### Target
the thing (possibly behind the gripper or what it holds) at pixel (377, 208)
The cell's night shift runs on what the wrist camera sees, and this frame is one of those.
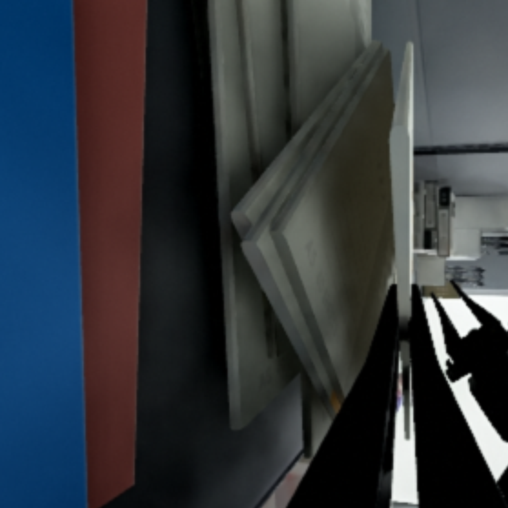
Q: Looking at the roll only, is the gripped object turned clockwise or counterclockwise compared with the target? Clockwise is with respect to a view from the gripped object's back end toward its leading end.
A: Clockwise
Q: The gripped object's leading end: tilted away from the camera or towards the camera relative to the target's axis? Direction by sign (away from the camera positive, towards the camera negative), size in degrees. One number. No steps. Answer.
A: -5
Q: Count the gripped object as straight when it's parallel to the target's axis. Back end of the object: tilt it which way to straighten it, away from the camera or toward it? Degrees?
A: Toward the camera, 5°
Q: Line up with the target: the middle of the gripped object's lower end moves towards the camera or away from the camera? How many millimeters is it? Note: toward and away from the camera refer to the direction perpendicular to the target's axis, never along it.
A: Hard to tell from this view: somewhere between 13 mm towards and 9 mm away. A closer look or another angle would help.
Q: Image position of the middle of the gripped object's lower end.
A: (405, 204)
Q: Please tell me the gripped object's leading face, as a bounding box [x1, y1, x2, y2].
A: [388, 41, 409, 439]
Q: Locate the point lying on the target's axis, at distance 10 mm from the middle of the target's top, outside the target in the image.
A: (395, 208)
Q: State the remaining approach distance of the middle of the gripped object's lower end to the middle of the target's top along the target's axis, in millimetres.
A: 15 mm
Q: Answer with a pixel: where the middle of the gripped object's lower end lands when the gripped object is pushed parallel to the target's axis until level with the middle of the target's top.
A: (379, 204)
